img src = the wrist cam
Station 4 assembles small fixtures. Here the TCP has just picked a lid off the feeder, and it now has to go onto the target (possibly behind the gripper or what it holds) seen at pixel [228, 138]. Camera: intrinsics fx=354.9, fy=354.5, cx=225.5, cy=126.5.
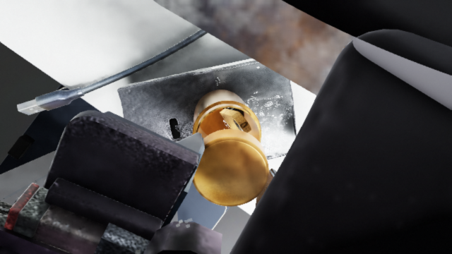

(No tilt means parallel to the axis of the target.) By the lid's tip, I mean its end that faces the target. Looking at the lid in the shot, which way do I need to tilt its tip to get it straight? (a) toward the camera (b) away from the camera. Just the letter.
b

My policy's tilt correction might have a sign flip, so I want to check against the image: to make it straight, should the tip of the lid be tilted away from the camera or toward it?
The tip should be tilted away from the camera.

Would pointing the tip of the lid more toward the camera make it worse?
Yes

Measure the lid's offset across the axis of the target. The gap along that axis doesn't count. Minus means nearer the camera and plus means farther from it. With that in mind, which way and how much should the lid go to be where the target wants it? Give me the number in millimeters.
-10 mm

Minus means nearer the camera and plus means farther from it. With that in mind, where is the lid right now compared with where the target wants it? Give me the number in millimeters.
+10 mm

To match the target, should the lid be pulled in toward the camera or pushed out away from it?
Pulled in

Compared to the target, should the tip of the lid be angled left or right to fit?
Left.
